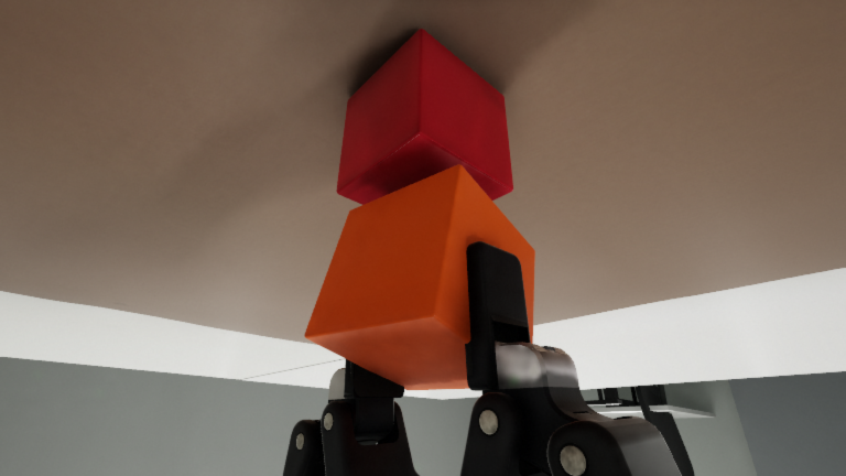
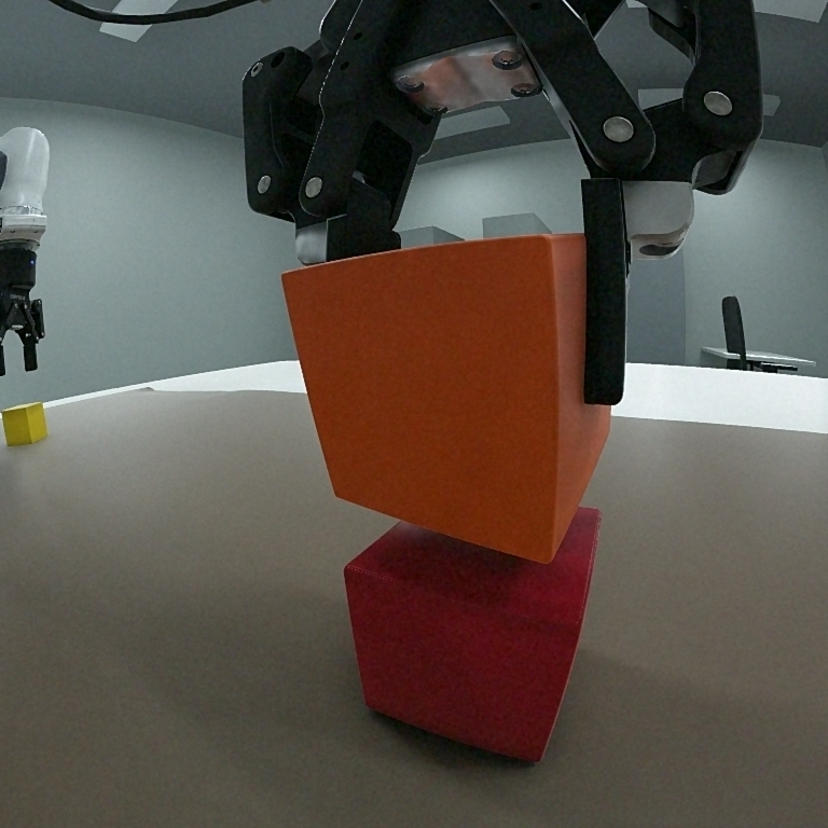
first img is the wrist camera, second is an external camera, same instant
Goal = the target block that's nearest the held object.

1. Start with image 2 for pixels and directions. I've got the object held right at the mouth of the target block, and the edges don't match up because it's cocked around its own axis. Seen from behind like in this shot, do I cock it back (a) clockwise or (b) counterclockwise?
b
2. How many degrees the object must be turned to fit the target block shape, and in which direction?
8° counterclockwise
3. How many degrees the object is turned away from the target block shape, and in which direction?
8° clockwise
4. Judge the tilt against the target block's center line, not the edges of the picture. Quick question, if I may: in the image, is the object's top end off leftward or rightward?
It is off 4° leftward.
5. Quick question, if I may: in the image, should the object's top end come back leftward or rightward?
It should come back 4° rightward.
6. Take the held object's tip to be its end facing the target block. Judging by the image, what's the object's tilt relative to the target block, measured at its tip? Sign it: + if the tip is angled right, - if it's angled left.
4°
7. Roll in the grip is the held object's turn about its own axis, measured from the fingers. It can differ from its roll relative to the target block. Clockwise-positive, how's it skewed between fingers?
+6°
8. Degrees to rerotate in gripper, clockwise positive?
-6°
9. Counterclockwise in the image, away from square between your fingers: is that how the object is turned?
No
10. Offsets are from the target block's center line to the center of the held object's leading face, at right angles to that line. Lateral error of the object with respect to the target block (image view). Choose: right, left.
Left
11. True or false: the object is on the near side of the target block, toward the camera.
False
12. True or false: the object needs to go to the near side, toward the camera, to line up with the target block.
True
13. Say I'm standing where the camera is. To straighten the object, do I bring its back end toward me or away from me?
Away
